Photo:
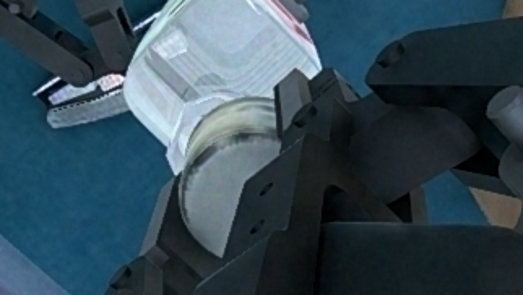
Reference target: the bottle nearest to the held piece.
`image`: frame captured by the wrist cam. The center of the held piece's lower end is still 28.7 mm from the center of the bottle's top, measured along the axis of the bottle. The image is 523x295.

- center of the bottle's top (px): [214, 156]
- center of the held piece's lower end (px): [254, 161]
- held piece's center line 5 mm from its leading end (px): [253, 170]
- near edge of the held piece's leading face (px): [257, 95]
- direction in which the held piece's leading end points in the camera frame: [0.03, -0.33, 0.94]
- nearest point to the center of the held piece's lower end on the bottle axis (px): [209, 200]
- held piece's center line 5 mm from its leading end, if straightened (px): [254, 170]
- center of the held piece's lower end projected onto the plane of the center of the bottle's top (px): [252, 121]

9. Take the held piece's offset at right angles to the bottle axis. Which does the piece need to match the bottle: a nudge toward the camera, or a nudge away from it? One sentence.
It needs a nudge away from the camera.

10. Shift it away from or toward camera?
Away

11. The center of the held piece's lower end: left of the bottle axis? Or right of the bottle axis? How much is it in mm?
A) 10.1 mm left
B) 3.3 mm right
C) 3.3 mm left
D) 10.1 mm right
D
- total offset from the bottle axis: 14.5 mm
